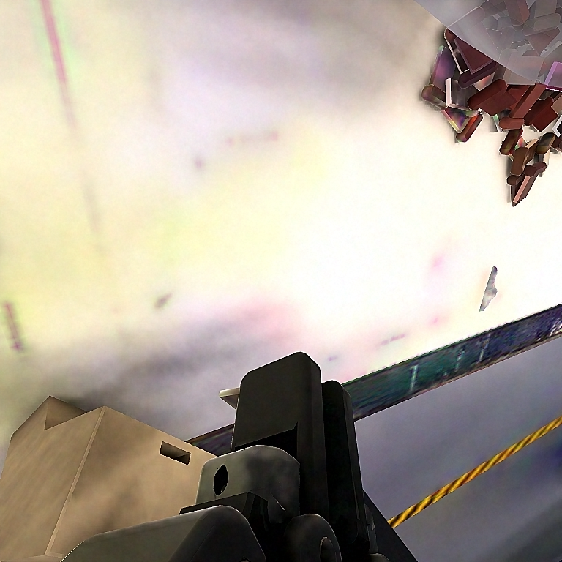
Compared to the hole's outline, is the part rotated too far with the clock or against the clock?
with
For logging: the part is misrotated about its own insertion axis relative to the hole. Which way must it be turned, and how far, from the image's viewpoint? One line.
counterclockwise 5 degrees
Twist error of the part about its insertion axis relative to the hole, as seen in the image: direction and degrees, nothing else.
clockwise 5°
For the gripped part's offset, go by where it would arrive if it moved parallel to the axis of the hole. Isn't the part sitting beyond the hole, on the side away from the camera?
Yes
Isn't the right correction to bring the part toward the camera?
Yes
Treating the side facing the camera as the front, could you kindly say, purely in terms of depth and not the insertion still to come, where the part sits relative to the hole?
Behind it
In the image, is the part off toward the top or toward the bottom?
Top
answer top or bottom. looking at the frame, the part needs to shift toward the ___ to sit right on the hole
bottom
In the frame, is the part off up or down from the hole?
up
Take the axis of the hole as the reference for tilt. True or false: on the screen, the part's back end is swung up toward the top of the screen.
False
